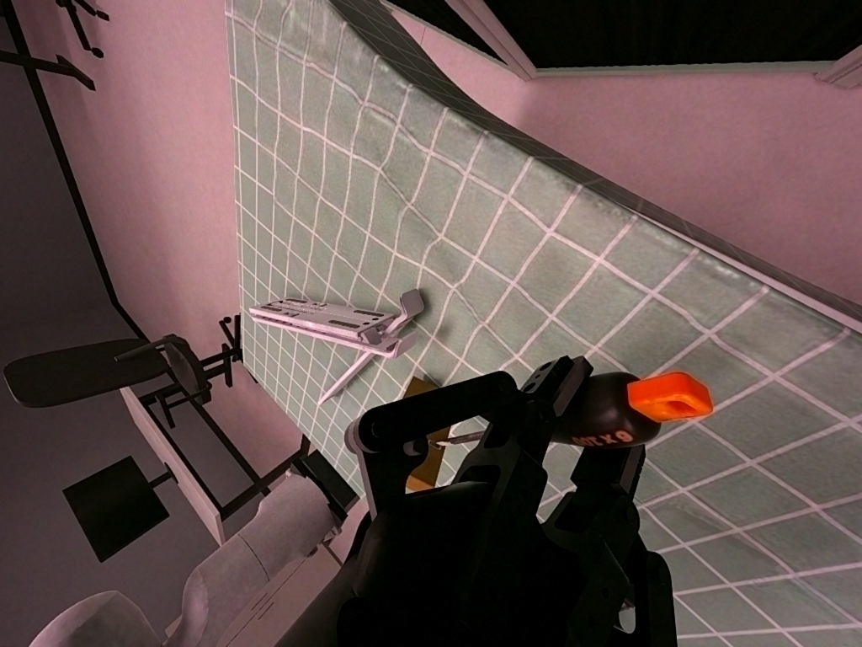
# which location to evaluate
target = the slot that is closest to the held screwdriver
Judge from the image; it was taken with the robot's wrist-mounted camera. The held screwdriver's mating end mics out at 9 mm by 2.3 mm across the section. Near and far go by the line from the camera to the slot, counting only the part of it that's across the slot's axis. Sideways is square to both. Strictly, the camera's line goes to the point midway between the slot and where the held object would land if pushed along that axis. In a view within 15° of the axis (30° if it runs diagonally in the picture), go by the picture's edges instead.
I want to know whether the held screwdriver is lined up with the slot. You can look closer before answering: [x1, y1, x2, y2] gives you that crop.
[380, 400, 480, 500]
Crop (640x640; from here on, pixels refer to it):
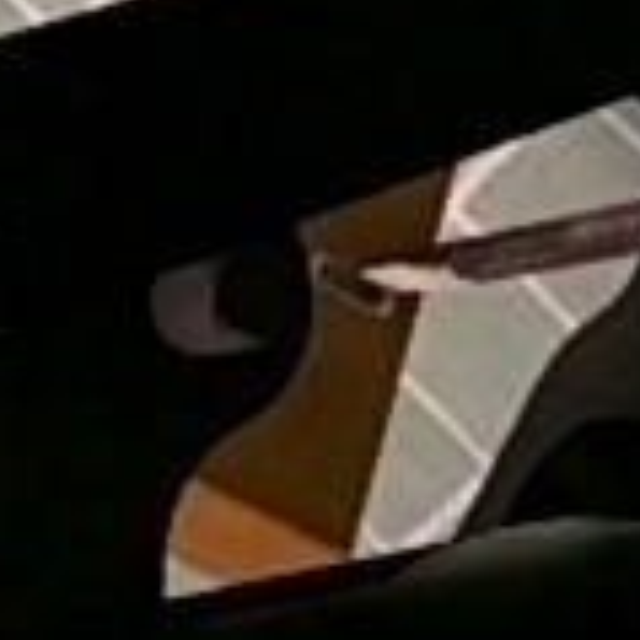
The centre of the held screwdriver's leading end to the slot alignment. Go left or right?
left
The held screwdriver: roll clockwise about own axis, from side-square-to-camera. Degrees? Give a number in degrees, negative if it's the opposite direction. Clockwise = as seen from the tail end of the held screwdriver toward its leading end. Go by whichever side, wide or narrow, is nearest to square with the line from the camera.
28
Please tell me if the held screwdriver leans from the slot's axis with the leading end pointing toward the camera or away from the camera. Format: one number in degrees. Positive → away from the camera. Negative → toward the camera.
15
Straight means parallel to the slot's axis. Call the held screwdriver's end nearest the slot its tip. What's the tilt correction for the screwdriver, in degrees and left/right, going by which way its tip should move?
17° right
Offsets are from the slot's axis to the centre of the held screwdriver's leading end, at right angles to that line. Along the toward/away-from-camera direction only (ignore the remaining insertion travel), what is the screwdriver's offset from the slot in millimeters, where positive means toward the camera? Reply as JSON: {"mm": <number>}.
{"mm": 1.8}
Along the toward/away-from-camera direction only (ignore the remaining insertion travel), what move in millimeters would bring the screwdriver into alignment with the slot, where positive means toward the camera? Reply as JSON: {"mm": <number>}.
{"mm": -1.8}
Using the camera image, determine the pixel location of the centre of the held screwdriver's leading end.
x=380, y=279
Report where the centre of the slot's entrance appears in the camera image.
x=352, y=284
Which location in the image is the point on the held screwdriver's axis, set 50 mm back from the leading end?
x=568, y=241
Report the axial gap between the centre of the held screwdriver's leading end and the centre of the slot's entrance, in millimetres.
7.6 mm
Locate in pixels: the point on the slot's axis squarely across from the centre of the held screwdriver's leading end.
x=371, y=257
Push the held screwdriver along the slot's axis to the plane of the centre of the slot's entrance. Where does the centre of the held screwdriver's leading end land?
x=361, y=306
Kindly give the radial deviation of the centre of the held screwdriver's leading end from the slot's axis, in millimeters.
3.2 mm
